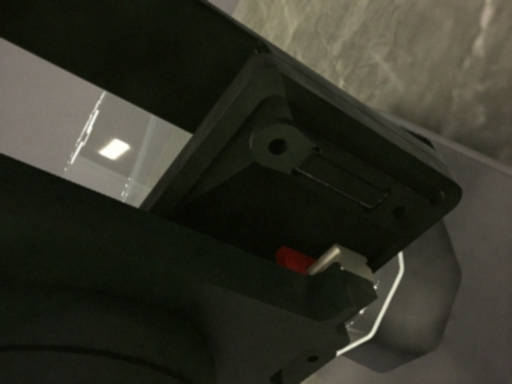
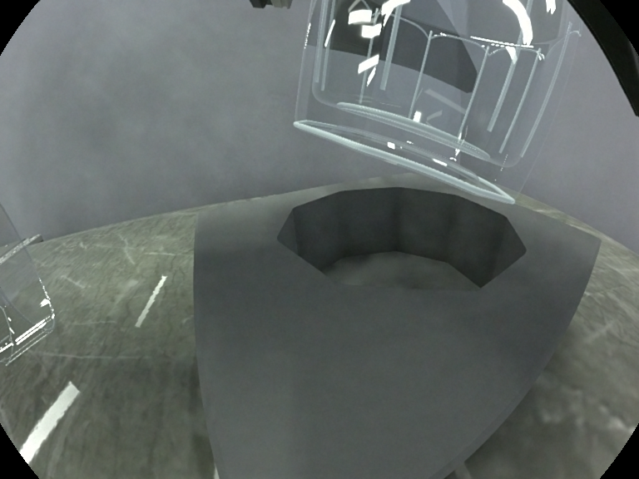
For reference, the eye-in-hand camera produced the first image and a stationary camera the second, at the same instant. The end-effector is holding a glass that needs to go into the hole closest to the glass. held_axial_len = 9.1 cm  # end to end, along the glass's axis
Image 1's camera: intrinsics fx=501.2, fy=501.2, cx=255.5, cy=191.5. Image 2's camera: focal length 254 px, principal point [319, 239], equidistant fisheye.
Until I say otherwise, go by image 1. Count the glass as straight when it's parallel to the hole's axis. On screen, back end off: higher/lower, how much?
Higher, 16.7°
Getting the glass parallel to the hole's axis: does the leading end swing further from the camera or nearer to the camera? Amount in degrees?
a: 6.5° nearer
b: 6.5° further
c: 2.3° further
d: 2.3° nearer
b
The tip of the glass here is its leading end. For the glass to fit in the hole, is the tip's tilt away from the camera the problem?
No
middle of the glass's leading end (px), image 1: [334, 269]
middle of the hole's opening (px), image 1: [368, 269]
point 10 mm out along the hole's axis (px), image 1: [350, 269]
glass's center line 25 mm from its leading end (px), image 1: [279, 247]
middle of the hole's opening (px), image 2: [402, 217]
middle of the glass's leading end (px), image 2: [405, 155]
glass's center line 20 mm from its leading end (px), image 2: [425, 89]
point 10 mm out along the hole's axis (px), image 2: [404, 184]
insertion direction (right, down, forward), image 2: [0.07, 0.90, 0.43]
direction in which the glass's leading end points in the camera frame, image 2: [-0.23, 0.85, 0.47]
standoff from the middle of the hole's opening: 18.1 mm
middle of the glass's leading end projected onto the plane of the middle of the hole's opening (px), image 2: [403, 216]
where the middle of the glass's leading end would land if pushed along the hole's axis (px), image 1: [366, 269]
